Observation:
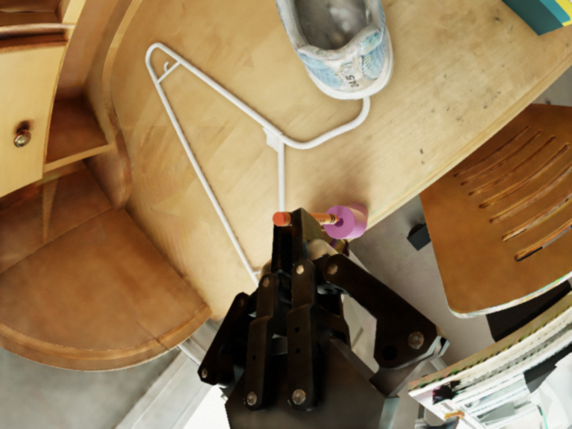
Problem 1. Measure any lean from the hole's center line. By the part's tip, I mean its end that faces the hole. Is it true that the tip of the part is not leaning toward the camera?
No
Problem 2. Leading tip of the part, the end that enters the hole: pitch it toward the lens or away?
Away
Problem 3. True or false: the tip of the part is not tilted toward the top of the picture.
False
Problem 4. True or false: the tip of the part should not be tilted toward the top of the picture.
True
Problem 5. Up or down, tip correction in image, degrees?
Down 3°
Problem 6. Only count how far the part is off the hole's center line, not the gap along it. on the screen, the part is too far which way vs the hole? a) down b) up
b
